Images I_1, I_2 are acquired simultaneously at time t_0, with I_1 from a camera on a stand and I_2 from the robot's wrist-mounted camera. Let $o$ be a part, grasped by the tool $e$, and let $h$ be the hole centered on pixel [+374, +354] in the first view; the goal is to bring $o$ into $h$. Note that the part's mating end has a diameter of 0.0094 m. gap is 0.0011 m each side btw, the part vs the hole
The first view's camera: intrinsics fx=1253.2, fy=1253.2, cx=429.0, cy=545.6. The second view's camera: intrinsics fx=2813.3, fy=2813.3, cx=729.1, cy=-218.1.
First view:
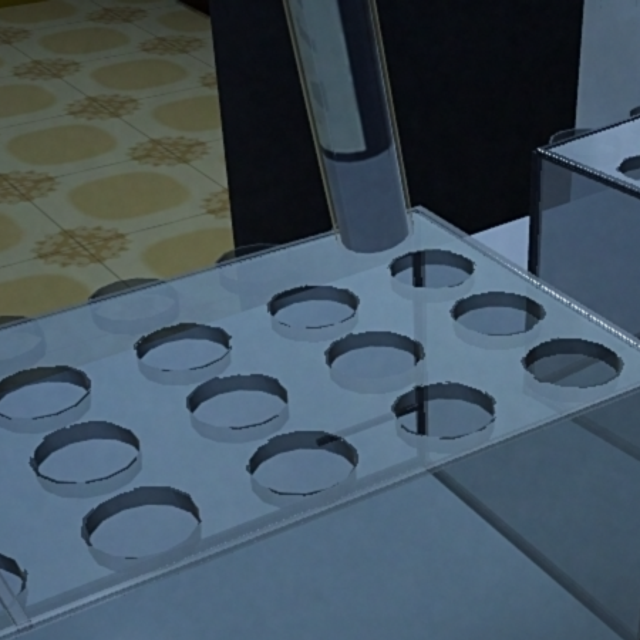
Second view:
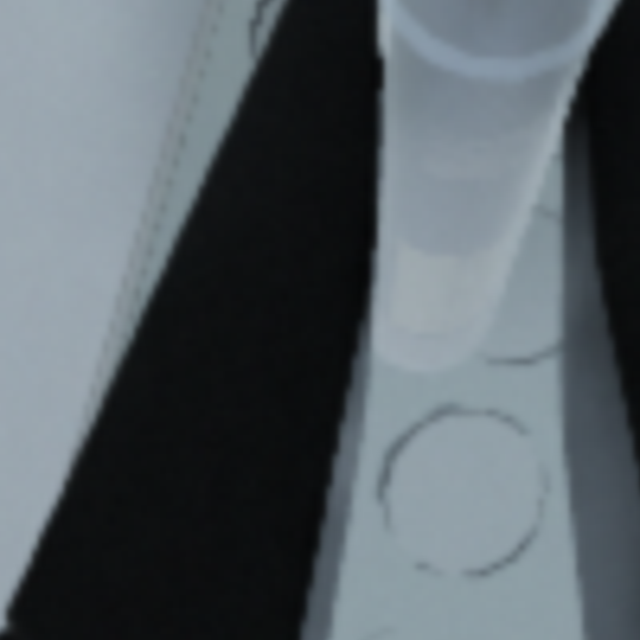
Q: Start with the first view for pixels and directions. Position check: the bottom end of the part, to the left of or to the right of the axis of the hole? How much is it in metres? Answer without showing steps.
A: Right, 0.0005 m

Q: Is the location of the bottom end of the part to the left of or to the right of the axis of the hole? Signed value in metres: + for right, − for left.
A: 0.0005

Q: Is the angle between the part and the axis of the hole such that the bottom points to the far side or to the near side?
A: Far side

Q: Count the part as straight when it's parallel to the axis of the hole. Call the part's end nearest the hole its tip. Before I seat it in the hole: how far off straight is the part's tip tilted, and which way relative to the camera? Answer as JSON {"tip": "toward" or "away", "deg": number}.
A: {"tip": "away", "deg": 7}

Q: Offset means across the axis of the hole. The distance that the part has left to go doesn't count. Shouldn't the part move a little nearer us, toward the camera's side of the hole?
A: Yes

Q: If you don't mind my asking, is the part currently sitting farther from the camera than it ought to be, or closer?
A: farther

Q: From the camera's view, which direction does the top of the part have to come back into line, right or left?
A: Right

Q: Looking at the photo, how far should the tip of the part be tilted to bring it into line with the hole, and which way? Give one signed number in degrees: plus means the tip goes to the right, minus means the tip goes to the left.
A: -8°
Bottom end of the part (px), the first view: [375, 234]
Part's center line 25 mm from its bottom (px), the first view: [335, 31]
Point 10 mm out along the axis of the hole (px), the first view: [372, 280]
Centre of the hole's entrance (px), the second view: [513, 281]
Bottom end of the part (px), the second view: [425, 303]
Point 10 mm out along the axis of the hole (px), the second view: [495, 255]
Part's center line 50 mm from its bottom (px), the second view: [458, 147]
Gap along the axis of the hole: 0.0132 m
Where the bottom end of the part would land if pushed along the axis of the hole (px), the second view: [453, 334]
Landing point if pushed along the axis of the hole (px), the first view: [378, 332]

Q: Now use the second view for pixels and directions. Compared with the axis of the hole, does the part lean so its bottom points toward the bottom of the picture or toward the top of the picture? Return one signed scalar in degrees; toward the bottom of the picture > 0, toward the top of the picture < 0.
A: -1

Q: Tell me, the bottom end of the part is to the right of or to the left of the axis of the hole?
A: Left

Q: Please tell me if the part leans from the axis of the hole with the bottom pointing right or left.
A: Left

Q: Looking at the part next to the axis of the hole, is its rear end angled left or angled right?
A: Right
